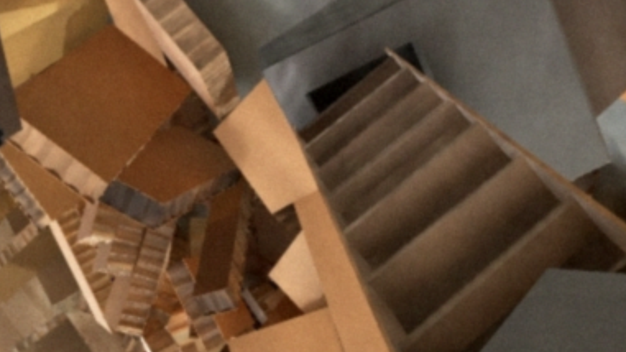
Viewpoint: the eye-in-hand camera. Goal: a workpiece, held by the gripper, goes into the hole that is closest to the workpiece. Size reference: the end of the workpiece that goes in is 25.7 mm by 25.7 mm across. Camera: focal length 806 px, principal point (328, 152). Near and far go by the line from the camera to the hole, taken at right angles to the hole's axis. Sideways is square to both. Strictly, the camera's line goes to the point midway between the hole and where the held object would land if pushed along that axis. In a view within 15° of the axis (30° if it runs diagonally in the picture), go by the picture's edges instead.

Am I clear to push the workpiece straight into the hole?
Not yet. Swing the workpiece's tail end 4° left, pivoting on its leading end. Turn it 12° clockwise, as seen from its tail end. Shift the workpiece 3.2 mm right. Then guide it straight in.
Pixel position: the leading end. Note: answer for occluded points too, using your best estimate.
(375, 131)
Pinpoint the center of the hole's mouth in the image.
(385, 119)
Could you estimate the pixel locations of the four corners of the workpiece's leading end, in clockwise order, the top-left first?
(290, 125), (386, 47), (456, 137), (364, 211)
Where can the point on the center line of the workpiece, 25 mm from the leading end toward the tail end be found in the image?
(403, 167)
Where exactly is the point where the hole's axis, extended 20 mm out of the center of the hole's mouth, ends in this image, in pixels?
(402, 149)
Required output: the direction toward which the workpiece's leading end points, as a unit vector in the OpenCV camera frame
[-0.16, -0.29, 0.94]
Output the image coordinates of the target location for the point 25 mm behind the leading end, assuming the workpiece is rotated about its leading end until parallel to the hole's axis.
(396, 173)
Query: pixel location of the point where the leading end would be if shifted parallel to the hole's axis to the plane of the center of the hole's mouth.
(371, 124)
